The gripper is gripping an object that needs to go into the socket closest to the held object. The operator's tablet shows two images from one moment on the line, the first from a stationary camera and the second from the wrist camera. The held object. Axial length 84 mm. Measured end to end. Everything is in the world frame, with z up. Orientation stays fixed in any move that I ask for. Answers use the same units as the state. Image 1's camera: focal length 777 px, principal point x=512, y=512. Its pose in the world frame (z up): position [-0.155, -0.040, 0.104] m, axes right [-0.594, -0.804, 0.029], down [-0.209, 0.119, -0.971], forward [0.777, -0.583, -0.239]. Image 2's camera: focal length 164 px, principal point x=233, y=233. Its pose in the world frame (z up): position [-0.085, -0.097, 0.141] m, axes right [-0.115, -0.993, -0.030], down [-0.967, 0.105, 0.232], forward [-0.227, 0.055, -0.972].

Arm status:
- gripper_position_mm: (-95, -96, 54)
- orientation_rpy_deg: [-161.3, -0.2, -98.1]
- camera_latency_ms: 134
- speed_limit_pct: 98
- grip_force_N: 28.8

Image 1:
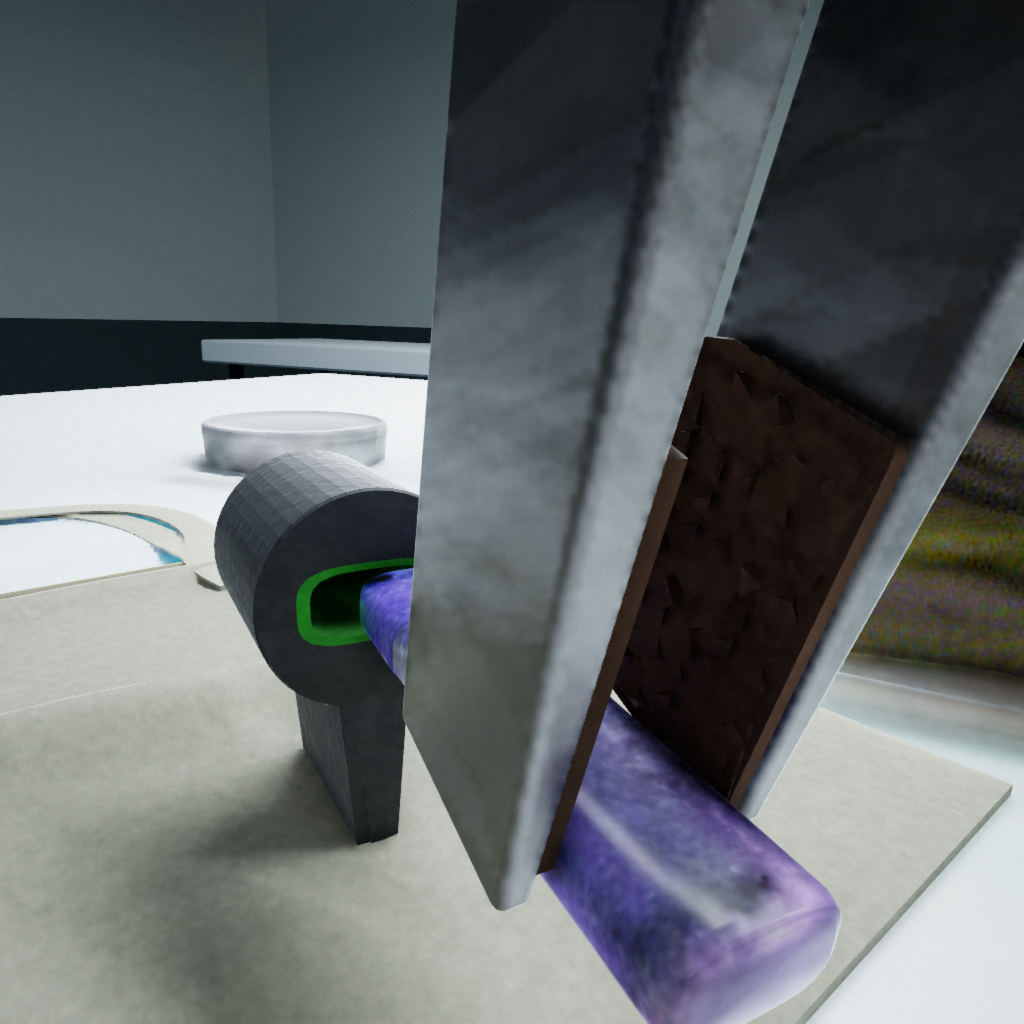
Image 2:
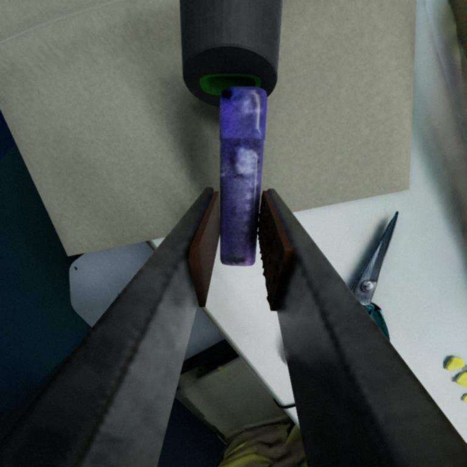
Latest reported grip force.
28.8 N
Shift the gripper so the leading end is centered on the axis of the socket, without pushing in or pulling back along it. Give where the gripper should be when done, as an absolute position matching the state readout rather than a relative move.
(-94, -90, 52)
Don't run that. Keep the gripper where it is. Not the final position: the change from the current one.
(0, 0, 0)
